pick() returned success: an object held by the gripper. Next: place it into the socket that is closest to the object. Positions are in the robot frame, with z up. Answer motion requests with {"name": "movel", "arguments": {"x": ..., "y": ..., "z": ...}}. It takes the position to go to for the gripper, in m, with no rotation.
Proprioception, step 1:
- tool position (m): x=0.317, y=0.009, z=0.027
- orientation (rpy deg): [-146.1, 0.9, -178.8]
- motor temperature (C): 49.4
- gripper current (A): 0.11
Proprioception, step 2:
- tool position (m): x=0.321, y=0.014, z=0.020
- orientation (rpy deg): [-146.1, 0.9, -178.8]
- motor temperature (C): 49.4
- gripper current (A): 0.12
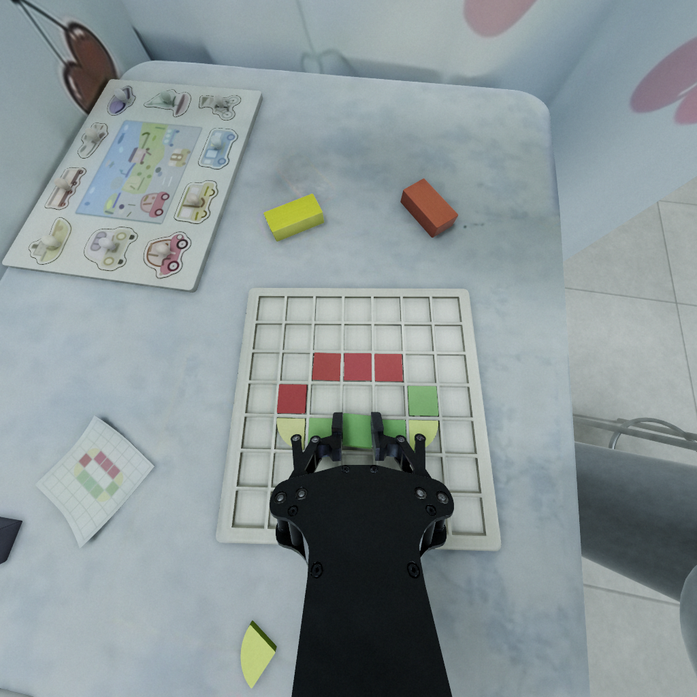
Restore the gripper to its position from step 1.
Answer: {"name": "movel", "arguments": {"x": 0.317, "y": 0.009, "z": 0.027}}
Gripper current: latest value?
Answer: 0.12 A
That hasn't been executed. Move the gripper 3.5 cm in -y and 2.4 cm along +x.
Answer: {"name": "movel", "arguments": {"x": 0.345, "y": -0.021, "z": 0.020}}
